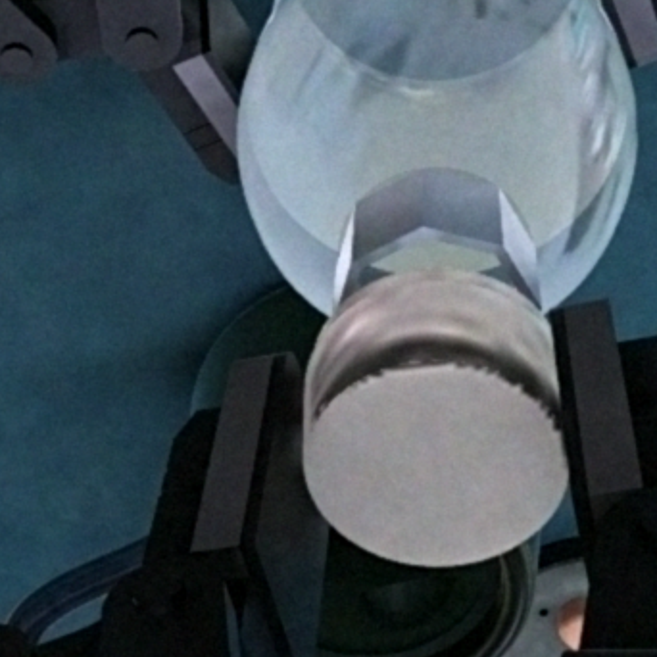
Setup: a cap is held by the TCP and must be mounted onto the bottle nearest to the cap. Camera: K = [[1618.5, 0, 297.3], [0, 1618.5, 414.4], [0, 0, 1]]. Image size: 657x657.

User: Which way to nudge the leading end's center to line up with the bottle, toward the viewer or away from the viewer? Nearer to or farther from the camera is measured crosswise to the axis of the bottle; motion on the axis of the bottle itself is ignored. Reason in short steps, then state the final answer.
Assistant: Leading end at [436, 372], bottle at [435, 319]
Gap along the axis ≈ 5.8 mm
Pushed straight on, it lands at [436, 346]
Its miss has a component of 26.6 px away from the viewer
Scale that way ≈ 6.88 px/mm
Offset = 26.6 / 6.88 = 3.9 mm
Final answer: toward
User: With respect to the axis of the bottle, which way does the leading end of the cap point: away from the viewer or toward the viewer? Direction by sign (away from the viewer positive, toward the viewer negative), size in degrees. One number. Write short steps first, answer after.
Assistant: If it were straight, the cap would be seen about 34° from end-on
It's seen about 35° from end-on
Its tail end leans 35 - 34 = 1° away from the viewer, so its leading end points toward the viewer
Final answer: -1
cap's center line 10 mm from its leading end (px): [436, 422]
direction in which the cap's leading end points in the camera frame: [0.06, -0.59, 0.80]
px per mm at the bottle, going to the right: 8.2
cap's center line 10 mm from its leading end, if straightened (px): [436, 421]
